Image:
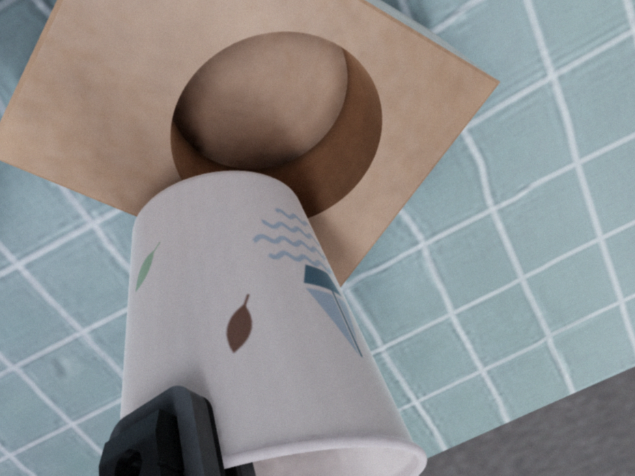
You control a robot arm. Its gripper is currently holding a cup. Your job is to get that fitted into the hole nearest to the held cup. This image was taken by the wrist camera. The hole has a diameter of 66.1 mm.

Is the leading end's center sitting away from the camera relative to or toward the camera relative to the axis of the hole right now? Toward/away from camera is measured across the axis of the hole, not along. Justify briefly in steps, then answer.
Leading end at [216, 220], hole at [277, 135]
Gap along the axis ≈ 11.5 mm
Pushed straight in, it lands at [213, 200]
Its miss has a component of 45.3 px away from the camera
Scale that way ≈ 2.75 px/mm
Offset = 45.3 / 2.75 = 16.5 mm
Answer: away
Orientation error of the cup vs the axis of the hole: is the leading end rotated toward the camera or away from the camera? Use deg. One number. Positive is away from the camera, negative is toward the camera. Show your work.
If it were straight, the cup would be seen about 34° from end-on
It's seen about 56° from end-on
Its rear end leans 56 - 34 = 22° away from the camera, so its leading end points toward the camera
Answer: -22
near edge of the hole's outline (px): [253, 36]
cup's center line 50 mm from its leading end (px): [247, 381]
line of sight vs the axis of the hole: 28 deg
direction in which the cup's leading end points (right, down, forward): [-0.17, -0.75, 0.65]
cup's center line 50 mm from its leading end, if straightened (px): [237, 337]
